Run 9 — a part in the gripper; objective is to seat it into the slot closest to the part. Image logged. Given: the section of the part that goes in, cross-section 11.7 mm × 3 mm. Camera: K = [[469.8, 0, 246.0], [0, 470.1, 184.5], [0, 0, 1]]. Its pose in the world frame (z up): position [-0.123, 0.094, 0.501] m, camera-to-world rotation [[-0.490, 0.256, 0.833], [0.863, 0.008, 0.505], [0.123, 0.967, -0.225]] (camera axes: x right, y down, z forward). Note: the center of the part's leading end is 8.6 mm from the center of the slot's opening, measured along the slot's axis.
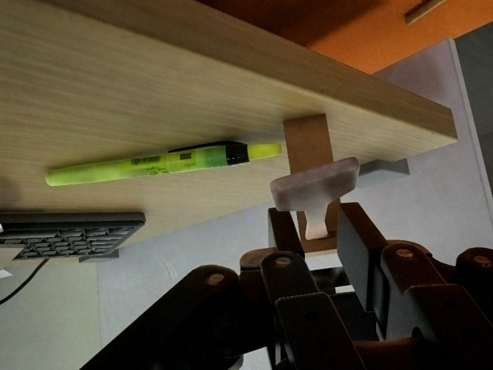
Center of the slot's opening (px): (326, 235)
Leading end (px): (316, 235)
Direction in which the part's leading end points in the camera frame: [0.15, 0.20, 0.97]
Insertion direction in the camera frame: [0.17, 0.20, 0.96]
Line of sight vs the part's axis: 5.6 deg
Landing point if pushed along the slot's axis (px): (316, 236)
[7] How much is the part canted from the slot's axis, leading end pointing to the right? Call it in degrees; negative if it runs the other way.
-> -1.3
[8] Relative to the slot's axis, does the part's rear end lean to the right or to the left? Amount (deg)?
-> Right, 1.3 deg
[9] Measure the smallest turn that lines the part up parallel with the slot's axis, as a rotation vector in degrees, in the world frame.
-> [0, 0, 1]
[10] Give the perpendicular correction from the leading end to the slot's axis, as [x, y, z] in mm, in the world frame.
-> [-3.3, 4.0, -0.1]
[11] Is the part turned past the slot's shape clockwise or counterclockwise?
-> counterclockwise
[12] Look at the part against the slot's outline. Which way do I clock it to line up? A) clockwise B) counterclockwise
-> A
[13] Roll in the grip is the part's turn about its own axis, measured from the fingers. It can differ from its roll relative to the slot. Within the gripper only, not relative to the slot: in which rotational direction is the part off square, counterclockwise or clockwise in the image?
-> Counterclockwise
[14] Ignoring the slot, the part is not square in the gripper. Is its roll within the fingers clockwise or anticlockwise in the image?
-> Anticlockwise
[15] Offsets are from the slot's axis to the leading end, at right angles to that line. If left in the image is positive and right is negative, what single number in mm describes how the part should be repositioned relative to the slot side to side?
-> -5 mm
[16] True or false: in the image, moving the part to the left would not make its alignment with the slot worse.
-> False
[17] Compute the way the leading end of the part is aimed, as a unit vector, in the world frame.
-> [0.79, 0.62, -0.01]
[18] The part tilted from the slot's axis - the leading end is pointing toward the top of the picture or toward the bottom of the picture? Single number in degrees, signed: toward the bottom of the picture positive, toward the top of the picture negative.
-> -0.2
